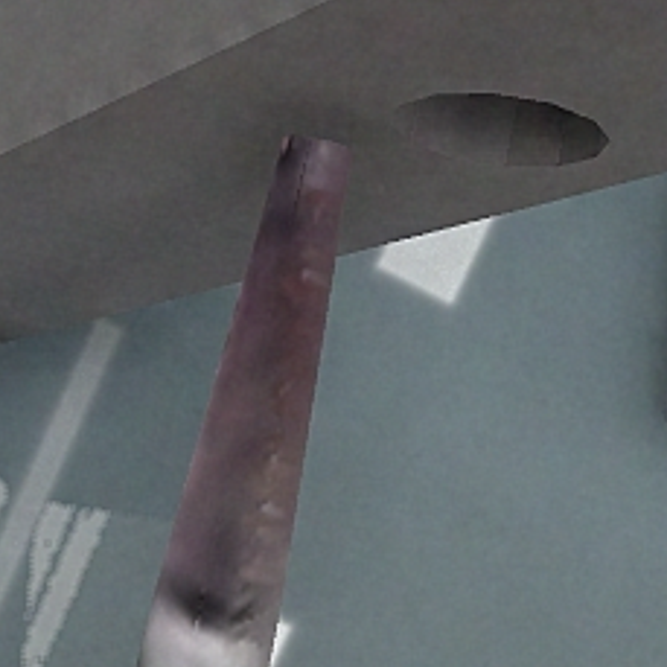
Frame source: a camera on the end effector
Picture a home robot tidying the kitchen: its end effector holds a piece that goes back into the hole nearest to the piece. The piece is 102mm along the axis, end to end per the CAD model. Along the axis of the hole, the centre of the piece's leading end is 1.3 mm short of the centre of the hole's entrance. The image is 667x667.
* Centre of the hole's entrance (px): [498, 131]
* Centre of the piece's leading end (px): [318, 144]
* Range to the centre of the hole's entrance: 10.9 cm
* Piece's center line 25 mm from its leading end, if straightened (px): [231, 600]
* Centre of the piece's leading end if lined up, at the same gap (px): [493, 157]
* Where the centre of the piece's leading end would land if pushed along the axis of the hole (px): [322, 119]
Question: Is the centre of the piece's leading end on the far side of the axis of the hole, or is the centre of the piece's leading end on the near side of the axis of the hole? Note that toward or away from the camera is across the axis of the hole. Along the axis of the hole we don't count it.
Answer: Far side
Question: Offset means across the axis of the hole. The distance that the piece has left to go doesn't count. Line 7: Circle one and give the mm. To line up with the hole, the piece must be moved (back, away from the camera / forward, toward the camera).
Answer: Forward, toward the camera, 1.4 mm
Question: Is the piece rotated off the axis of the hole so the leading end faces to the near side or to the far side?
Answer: Near side
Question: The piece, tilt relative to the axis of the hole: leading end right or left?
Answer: Right
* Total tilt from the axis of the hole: 9°
